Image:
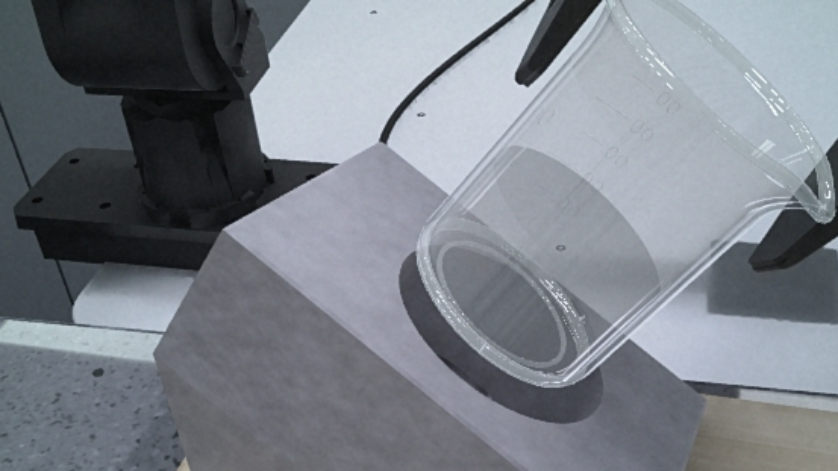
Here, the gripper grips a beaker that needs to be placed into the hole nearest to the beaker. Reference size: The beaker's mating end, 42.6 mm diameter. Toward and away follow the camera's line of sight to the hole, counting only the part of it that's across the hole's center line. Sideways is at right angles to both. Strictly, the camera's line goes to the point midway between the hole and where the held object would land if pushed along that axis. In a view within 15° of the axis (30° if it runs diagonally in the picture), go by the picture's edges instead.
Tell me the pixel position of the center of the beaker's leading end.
(499,305)
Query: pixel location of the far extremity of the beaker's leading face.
(528,269)
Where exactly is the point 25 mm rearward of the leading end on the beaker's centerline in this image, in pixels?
(585,218)
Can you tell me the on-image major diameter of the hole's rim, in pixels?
244
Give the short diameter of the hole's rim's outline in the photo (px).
118
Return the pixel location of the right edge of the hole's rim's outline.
(599,405)
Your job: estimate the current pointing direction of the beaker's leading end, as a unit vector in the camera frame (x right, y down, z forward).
[-0.59, 0.62, 0.52]
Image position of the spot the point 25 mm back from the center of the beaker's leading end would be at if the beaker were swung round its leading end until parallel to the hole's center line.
(575,209)
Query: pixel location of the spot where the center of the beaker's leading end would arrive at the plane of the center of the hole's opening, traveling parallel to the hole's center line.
(490,317)
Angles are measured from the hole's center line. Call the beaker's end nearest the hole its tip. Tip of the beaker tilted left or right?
Left
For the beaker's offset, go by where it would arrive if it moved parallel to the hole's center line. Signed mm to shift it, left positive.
-3 mm
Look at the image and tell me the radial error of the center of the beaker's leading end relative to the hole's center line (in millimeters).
3
